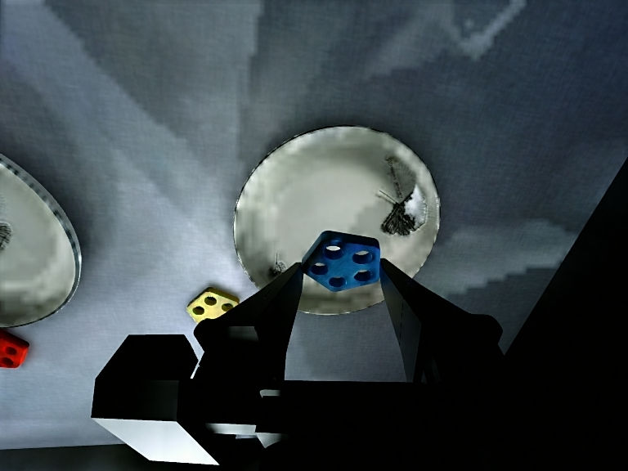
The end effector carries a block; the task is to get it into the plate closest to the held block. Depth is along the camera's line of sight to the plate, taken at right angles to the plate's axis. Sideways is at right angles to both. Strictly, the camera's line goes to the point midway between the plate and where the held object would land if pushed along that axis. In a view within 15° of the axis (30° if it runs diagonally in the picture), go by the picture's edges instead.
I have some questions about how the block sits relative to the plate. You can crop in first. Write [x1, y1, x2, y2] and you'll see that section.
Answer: [160, 10, 530, 380]
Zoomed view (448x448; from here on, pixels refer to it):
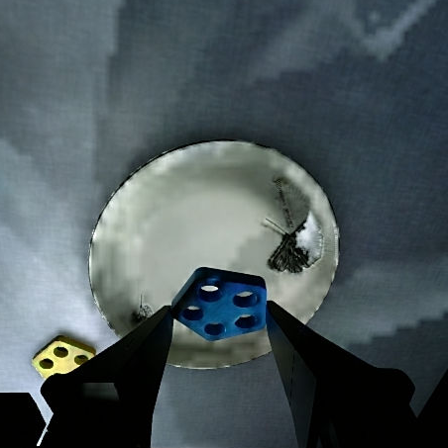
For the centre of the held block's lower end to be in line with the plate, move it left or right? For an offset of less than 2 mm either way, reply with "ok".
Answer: right
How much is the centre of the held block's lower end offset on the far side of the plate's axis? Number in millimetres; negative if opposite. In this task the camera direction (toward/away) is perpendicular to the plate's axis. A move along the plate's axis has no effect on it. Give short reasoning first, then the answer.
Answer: Leading end at (220, 300), plate at (217, 274)
Gap along the axis ≈ 51.0 mm
Pushed straight in, it lands at (206, 262)
Its miss has a component of 15.7 px closer to the camera
Scale that way ≈ 1.26 px/mm
Offset = 15.7 / 1.26 = 12.5 mm
Answer: -12.5
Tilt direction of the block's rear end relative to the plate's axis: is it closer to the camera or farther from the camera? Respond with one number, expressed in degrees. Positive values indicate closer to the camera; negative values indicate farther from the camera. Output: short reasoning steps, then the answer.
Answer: Leading end at (220, 300)
10 mm back along its center line: (221, 315)
If it were straight, that would be at (224, 310)
The difference has a component of 3.4 px farther from the camera
At about 1.56 px/mm, that's 3.4 / 1.56 = 2.2 mm
Its rear end leans asin(2.2 / 10) = 13° that way, so its leading end points closer to the camera
Answer: -13
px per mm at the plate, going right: 1.4
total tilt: 19°
